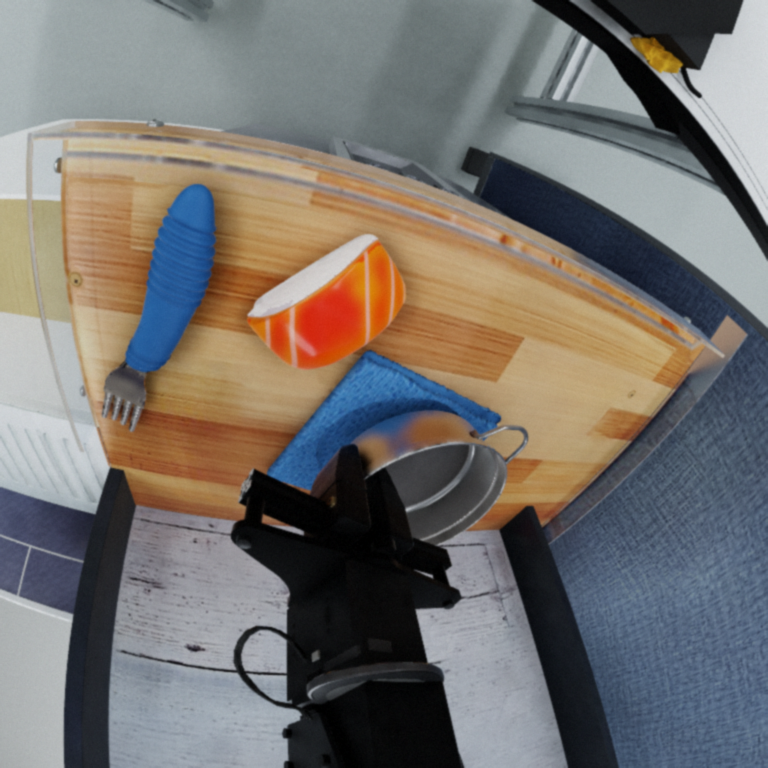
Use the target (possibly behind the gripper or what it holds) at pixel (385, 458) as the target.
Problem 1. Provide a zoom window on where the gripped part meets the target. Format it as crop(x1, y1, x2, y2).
crop(150, 210, 600, 660)
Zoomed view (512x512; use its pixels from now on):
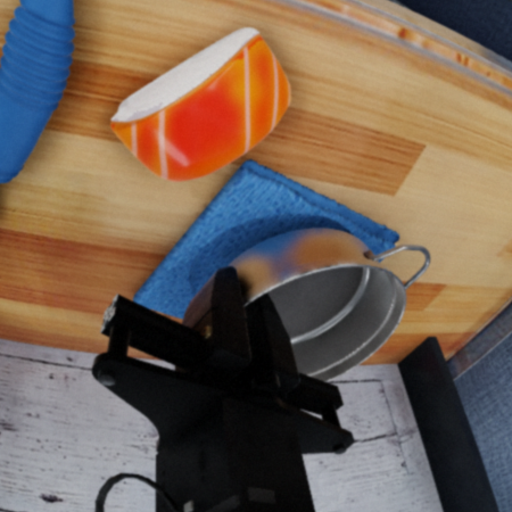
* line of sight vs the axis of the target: 54.8 deg
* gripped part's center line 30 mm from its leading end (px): [311, 338]
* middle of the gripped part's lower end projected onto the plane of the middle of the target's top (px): [287, 277]
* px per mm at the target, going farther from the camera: 1.1
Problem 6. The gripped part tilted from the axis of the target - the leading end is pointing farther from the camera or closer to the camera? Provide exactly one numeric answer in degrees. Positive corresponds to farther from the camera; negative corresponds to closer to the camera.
+4.8
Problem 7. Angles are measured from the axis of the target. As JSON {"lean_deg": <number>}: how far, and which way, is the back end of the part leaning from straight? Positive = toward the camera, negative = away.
{"lean_deg": 4.8}
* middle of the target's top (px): [268, 283]
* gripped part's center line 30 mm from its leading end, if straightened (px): [302, 344]
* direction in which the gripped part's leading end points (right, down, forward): [-0.28, -0.58, 0.77]
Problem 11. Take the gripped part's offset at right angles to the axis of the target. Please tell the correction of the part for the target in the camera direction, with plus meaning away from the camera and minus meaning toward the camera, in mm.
+1.8 mm
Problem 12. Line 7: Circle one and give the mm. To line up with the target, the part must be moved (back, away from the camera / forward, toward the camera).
Back, away from the camera, 1.8 mm
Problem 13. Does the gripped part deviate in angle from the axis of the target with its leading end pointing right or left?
left
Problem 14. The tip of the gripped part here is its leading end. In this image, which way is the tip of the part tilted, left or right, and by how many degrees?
Left, 8.9 degrees
